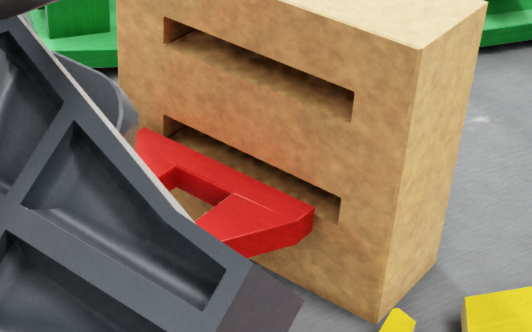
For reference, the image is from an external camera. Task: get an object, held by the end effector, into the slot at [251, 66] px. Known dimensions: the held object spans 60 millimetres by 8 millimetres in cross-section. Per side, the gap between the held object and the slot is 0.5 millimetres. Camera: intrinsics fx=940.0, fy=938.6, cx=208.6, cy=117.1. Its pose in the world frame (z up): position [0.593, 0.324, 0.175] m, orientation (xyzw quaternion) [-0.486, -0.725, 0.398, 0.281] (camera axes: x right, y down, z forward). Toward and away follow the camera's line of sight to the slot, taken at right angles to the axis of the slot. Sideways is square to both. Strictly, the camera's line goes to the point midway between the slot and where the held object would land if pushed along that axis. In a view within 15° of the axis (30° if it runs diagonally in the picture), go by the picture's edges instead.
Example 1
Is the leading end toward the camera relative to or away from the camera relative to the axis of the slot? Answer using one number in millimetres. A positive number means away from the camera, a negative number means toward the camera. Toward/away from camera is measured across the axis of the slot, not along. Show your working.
Leading end at (224, 175), slot at (251, 66)
Gap along the axis ≈ 3.4 mm
Pushed straight in, it lands at (231, 170)
Its miss has a component of 73.1 px away from the camera
Scale that way ≈ 2.54 px/mm
Offset = 73.1 / 2.54 = 28.8 mm
So: 28.8

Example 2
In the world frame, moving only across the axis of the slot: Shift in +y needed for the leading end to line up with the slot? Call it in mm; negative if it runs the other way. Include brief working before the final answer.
Move down in the image ≈ -20.4 mm, along [0.22, 0.69, -0.69]
Move away from the camera ≈ -28.8 mm, along [-0.21, -0.66, -0.72]
y: -20.4 × 0.69 + -28.8 × -0.66 = 4.9 mm
So: 4.9

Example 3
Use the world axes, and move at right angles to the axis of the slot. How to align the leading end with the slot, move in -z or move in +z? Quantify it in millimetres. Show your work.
Move down in the image ≈ -20.4 mm, along [0.22, 0.69, -0.69]
Move away from the camera ≈ -28.8 mm, along [-0.21, -0.66, -0.72]
z: -20.4 × -0.69 + -28.8 × -0.72 = 34.8 mm
So: 34.8 mm +z

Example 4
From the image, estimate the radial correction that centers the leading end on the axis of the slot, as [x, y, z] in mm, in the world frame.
[1.6, 4.9, 34.9]

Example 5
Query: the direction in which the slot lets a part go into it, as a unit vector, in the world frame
[-0.95, 0.30, 0.00]

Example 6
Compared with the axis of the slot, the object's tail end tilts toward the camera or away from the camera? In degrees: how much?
0°
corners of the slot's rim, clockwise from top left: (163, 16), (354, 91), (350, 124), (163, 45)
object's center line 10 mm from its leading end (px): (201, 191)
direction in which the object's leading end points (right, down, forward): [0.63, -0.39, 0.67]
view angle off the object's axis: 49°
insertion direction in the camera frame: [0.63, -0.39, 0.66]
